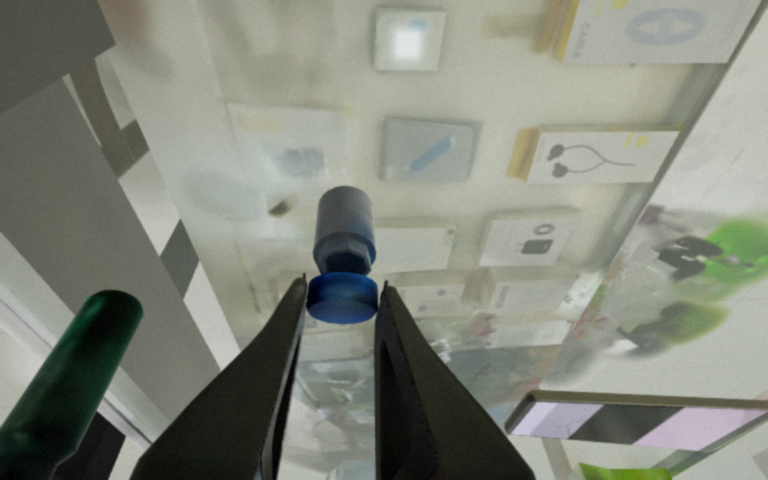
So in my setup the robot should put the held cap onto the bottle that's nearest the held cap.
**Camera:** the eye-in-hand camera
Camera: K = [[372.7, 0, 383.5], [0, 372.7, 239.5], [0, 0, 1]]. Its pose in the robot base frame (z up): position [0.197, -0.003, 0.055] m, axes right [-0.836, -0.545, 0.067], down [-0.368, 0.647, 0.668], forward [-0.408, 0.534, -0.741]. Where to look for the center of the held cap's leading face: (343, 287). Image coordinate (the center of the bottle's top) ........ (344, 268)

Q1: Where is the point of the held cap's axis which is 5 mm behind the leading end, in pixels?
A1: (342, 300)
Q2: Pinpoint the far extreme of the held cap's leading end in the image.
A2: (343, 301)
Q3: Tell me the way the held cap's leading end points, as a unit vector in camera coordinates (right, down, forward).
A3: [-0.01, -0.85, 0.53]
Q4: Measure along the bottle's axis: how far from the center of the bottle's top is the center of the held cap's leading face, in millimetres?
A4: 7 mm
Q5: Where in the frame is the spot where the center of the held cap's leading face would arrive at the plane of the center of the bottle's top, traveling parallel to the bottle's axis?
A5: (343, 274)
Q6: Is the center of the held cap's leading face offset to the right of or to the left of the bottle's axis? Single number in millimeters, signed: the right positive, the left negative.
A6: 0
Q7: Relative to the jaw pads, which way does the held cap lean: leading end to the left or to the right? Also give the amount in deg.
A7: 0°
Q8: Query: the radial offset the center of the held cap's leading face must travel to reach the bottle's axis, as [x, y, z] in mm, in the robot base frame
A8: [1.2, -3.0, 0.0]
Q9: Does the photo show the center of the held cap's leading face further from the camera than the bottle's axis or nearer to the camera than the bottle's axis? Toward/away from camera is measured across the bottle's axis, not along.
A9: Further
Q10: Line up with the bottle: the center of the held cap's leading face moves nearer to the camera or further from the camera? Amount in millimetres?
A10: 3 mm nearer
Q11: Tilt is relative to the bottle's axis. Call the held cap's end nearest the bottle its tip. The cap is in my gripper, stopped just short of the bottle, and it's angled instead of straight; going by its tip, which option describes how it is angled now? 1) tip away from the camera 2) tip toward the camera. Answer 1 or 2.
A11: 2
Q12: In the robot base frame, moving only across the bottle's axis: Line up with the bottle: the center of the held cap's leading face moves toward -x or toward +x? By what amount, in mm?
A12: 1 mm +x
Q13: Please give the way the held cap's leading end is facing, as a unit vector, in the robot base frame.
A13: [0.10, -0.26, -0.96]
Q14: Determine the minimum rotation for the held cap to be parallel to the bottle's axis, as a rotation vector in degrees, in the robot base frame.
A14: [15, 6, 0]
